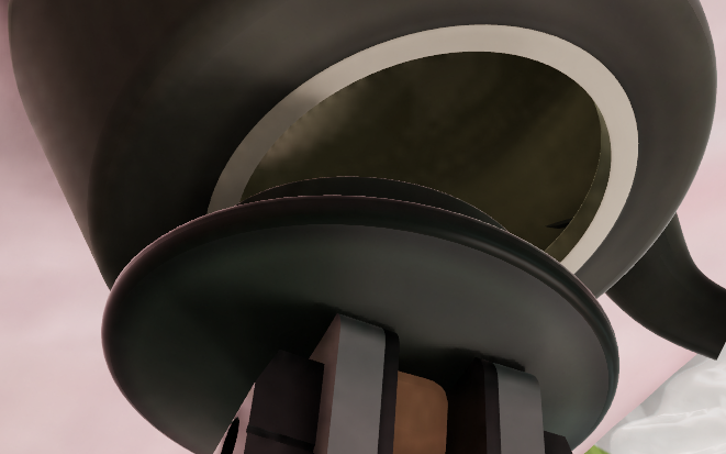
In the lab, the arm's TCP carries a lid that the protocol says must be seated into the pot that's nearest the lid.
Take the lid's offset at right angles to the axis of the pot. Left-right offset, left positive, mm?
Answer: 10.7 mm
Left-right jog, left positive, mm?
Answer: -10.7 mm
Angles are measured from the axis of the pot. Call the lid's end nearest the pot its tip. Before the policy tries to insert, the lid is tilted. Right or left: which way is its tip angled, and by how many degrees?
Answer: Right, 21 degrees
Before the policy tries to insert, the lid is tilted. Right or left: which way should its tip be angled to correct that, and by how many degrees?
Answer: Left, 21 degrees
